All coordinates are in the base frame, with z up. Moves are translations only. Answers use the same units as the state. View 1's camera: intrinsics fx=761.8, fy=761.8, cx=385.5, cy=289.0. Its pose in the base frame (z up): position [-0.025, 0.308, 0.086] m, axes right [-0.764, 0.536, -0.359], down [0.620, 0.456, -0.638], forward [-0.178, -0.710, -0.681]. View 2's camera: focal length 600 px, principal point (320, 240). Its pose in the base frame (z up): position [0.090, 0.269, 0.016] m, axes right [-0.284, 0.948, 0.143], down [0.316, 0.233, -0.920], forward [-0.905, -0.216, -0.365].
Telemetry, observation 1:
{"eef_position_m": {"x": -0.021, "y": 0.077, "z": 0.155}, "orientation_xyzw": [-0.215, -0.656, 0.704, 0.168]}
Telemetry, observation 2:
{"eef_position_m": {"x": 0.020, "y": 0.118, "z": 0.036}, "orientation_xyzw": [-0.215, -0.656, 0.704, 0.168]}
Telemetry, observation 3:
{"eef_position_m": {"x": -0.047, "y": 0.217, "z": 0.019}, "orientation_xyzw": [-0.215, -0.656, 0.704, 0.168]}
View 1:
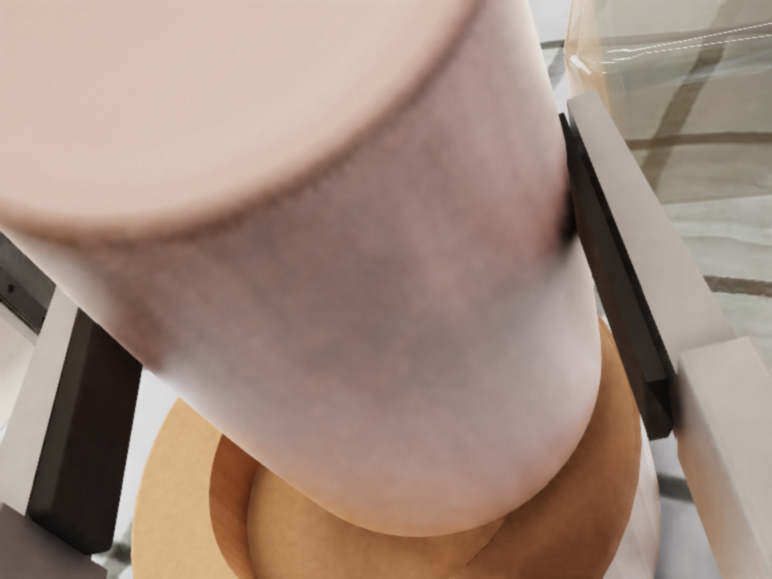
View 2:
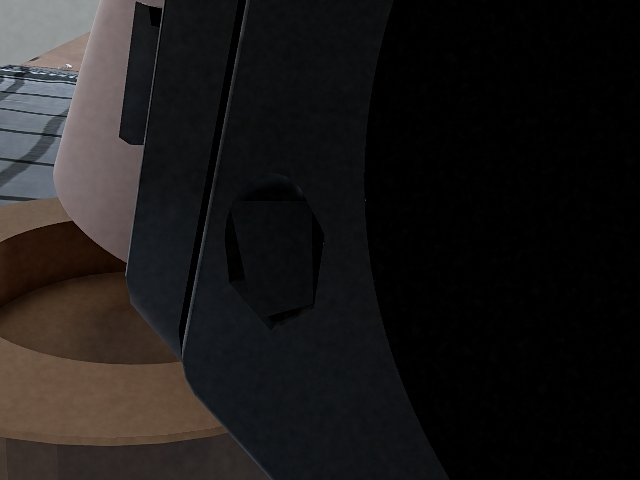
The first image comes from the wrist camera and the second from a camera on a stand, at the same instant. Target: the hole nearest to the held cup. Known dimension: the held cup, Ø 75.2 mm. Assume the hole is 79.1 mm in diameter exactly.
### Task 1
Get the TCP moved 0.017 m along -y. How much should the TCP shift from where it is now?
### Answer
{"x": 0.000, "y": -0.017, "z": 0.000}
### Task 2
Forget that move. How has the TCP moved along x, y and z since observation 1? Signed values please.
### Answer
{"x": -0.026, "y": 0.140, "z": -0.136}
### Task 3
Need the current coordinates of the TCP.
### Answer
{"x": -0.047, "y": 0.217, "z": 0.019}
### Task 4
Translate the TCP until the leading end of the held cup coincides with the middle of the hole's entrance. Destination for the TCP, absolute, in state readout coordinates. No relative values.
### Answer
{"x": -0.026, "y": 0.213, "z": 0.005}
